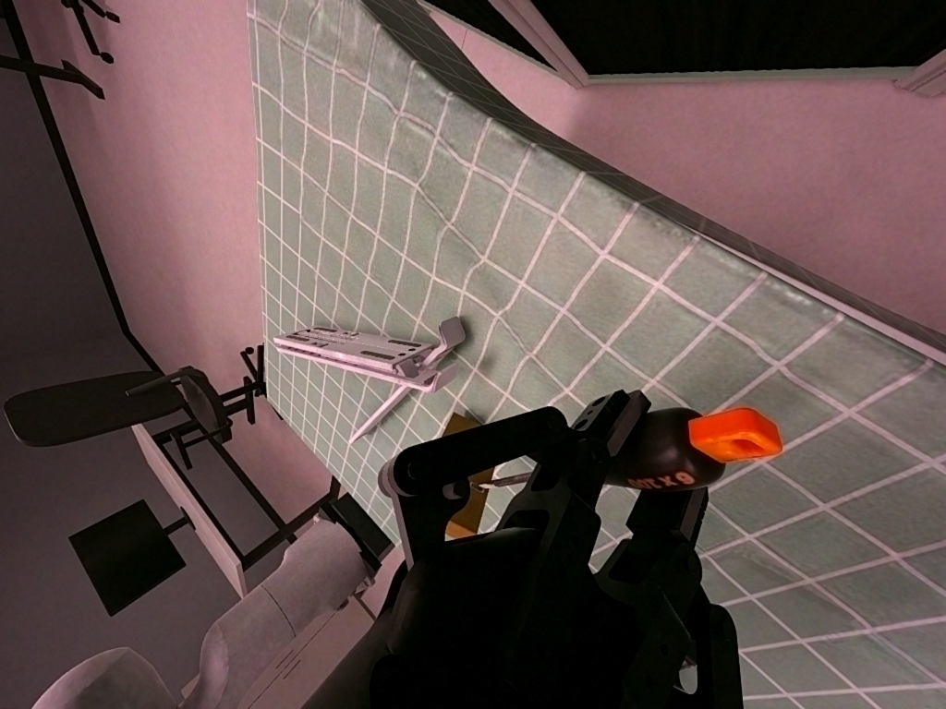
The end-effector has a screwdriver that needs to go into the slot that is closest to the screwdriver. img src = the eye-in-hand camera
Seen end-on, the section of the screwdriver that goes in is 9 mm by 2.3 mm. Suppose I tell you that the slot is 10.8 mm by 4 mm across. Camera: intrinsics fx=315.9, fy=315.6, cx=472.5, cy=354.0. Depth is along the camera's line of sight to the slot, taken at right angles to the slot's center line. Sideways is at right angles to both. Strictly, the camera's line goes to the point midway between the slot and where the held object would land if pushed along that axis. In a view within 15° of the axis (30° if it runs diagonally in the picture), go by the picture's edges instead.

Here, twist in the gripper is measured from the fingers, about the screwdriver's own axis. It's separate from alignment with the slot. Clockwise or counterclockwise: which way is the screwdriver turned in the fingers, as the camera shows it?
counterclockwise
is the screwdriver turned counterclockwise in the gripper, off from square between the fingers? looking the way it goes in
yes
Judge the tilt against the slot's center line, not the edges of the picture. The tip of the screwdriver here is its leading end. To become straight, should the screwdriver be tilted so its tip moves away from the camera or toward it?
It should be tilted so its tip moves toward the camera.
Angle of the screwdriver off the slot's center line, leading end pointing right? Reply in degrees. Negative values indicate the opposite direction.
-17
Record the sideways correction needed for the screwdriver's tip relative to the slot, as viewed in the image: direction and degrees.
Right, 17°
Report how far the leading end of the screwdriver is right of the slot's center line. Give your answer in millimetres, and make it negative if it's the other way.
2.7
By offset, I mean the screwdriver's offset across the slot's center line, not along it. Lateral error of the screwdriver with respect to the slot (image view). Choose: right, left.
Right
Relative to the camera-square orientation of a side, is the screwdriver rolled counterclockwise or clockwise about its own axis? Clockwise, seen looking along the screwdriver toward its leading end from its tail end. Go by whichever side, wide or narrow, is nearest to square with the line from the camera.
Clockwise
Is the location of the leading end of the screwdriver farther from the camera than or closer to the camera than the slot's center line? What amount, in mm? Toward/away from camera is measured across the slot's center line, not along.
Closer, 1.8 mm
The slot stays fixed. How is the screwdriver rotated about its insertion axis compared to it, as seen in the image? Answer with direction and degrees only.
counterclockwise 10 degrees
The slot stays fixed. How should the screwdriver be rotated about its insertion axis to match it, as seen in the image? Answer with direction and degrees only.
clockwise 10 degrees
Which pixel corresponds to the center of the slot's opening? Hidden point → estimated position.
[477, 487]
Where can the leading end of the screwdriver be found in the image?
[481, 486]
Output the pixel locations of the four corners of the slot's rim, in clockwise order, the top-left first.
[472, 482], [483, 488], [482, 492], [470, 486]
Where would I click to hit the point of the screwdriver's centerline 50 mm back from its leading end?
[514, 479]
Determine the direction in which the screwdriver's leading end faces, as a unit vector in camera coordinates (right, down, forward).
[-0.42, 0.42, 0.80]
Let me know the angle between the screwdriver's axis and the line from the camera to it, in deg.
27°
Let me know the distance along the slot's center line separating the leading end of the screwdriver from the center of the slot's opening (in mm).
7.6 mm
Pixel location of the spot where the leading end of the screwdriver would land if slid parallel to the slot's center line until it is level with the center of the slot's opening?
[478, 491]
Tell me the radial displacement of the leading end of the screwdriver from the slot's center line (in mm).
3.2 mm
